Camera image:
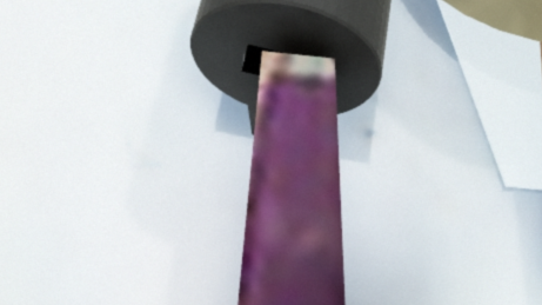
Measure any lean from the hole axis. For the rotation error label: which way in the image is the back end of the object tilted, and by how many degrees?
Right, 8°
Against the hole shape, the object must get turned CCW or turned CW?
CW
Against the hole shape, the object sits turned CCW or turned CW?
CCW
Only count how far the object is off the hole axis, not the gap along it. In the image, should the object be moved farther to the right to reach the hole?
No
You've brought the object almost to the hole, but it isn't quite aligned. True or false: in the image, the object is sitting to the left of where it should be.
False
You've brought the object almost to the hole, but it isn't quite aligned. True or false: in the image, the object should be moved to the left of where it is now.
True
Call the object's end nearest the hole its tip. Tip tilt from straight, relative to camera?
2° away from the camera.
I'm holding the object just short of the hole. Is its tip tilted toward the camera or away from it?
Away from the camera.
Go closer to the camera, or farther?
Farther.
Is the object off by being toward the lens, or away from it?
Toward the lens, 4.6 mm.
